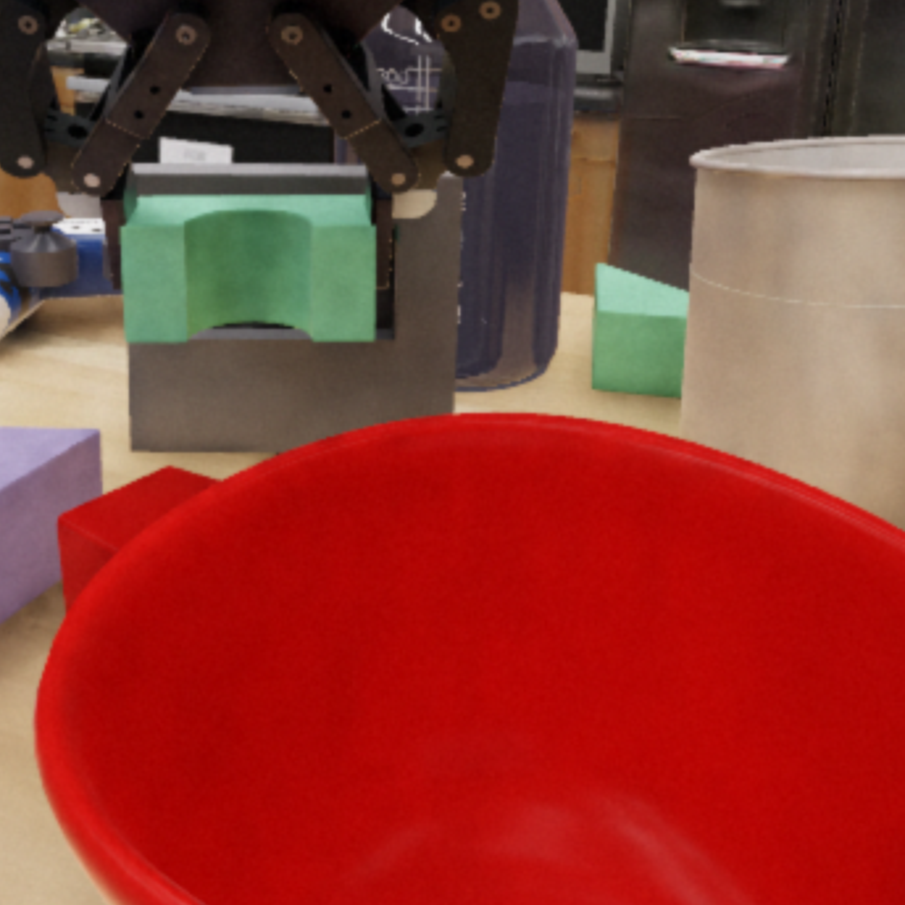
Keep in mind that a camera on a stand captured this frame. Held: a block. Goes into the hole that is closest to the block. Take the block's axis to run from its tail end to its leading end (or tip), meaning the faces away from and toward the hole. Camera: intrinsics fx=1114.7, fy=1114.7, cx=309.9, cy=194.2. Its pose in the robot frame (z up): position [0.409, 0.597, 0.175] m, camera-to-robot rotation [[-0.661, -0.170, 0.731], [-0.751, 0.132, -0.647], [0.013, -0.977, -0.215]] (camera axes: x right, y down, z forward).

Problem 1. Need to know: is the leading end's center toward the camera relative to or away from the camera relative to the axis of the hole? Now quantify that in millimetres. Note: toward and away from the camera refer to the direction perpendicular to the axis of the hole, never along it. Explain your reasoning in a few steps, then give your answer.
Leading end at (254, 250), hole at (283, 282)
Gap along the axis ≈ 20.3 mm
Pushed straight in, it lands at (257, 234)
Its miss has a component of 44.0 px toward the camera
Scale that way ≈ 2.83 px/mm
Offset = 44.0 / 2.83 = 15.5 mm
Answer: toward, 15.5 mm
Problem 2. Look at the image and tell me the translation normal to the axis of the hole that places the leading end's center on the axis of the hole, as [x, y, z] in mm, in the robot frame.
[-5.9, -6.7, -16.8]
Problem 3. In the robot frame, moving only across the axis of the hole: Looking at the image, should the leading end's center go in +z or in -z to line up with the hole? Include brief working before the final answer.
Move right ≈ 10.9 mm, along [-0.66, -0.74, -0.12]
Move away from the camera ≈ 15.6 mm, along [0.08, 0.09, -0.99]
z: 10.9 × -0.12 + 15.6 × -0.99 = -16.8 mm
Answer: -z
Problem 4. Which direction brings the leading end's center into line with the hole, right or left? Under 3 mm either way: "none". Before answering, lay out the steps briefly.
Leading end at (254, 250), hole at (283, 282)
Gap along the axis ≈ 20.3 mm
Pushed straight in, it lands at (257, 234)
Its miss has a component of 31.9 px left
Scale that way ≈ 2.93 px/mm
Offset = 31.9 / 2.93 = 10.9 mm
Answer: right
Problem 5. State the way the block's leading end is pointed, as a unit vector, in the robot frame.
[0.75, -0.66, 0.01]
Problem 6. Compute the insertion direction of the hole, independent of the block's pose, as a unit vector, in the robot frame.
[0.75, -0.66, 0.00]
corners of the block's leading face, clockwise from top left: (138, 195), (368, 194), (368, 303), (142, 304)
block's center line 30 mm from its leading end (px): (249, 278)
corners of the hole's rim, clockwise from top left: (168, 222), (399, 224), (395, 340), (170, 338)
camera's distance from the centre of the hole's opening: 38.3 cm
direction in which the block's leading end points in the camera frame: [0.00, -0.23, 0.97]
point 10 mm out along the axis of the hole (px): (282, 290)
